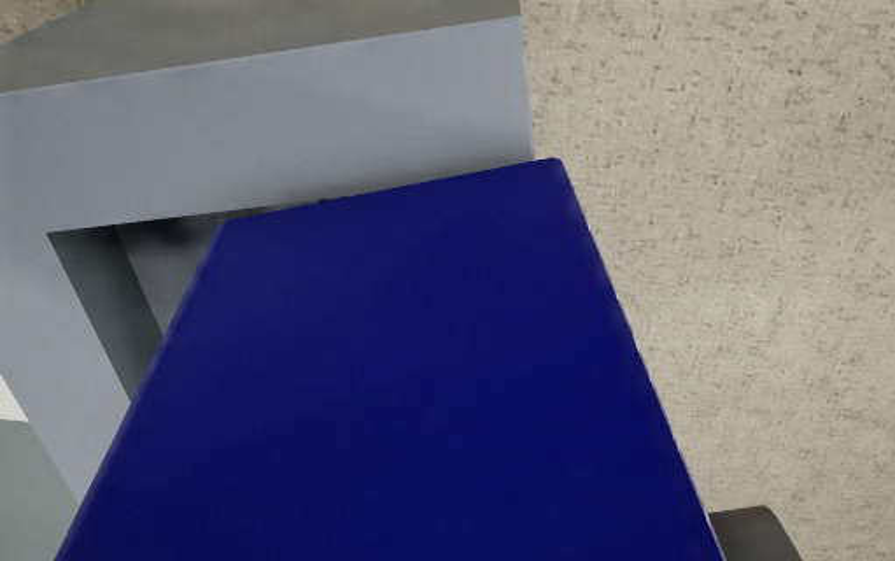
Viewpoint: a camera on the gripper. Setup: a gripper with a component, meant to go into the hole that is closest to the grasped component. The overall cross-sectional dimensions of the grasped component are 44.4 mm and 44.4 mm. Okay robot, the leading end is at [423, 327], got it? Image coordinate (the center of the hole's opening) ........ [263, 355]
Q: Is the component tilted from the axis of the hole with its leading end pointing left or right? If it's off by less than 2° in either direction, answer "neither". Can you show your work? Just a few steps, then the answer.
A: Leading end at [423, 327]
30 mm back along its center line: [424, 493]
If it were straight, that would be at [400, 492]
The difference has a component of 22.8 px right
At about 9.31 px/mm, that's 22.8 / 9.31 = 2.4 mm
Its tail end leans asin(2.4 / 30) = 5° that way, so its leading end points left
Answer: Left
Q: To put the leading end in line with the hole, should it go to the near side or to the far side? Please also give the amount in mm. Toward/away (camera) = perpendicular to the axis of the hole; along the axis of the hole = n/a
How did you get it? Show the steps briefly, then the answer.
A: Leading end at [423, 327], hole at [263, 355]
Gap along the axis ≈ 3.9 mm
Pushed straight in, it lands at [425, 311]
Its miss has a component of 85.9 px to the near side
Scale that way ≈ 5.32 px/mm
Offset = 85.9 / 5.32 = 16.1 mm
Answer: Far side, 16.1 mm
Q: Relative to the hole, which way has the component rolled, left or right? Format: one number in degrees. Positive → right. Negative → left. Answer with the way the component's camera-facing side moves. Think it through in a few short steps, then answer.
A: Across its leading end, its midline runs from [271, 354] to [580, 299]
Matched to the hole, that would run from [269, 349] to [580, 304]
So it's rolled about 2° left
Answer: -2
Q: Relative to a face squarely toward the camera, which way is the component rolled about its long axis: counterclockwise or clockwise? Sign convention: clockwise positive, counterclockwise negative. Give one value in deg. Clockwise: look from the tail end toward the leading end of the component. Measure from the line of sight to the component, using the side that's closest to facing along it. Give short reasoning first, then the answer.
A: Across its leading end, its midline runs from [271, 354] to [580, 299]
Square to the camera, that would run from [264, 328] to [580, 325]
So it's rolled about 12° counterclockwise
Answer: -12
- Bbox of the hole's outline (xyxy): [43, 189, 447, 479]
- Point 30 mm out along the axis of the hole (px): [196, 511]
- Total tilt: 5°
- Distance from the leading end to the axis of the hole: 26.7 mm
